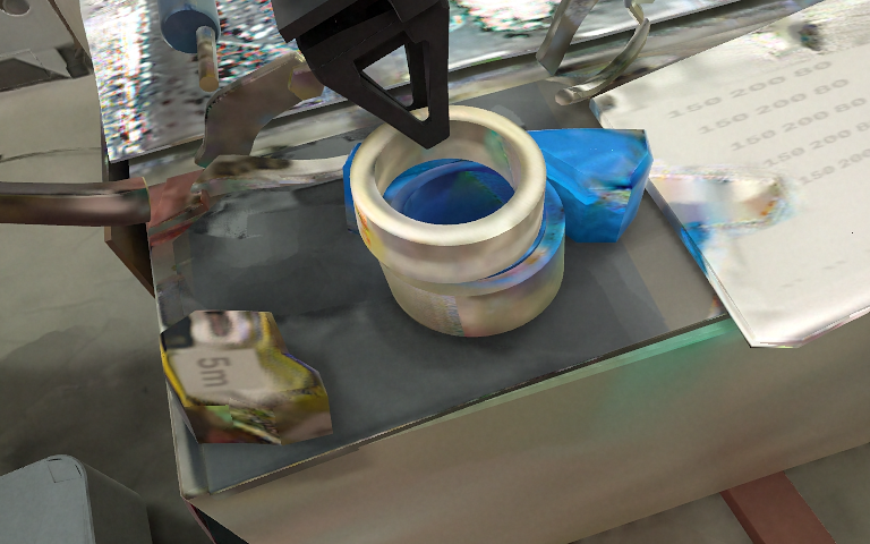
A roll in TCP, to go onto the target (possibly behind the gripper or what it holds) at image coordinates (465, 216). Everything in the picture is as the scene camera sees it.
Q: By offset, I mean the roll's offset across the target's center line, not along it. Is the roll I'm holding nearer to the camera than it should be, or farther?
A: It's nearer than it should be.
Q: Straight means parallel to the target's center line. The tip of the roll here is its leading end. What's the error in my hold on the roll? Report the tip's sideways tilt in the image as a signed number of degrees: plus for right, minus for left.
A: -2°
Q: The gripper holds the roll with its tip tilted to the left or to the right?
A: The tip is tilted to the left.
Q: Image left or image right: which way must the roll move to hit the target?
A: Image right
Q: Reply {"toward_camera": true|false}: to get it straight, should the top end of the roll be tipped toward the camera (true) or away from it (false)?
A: {"toward_camera": true}
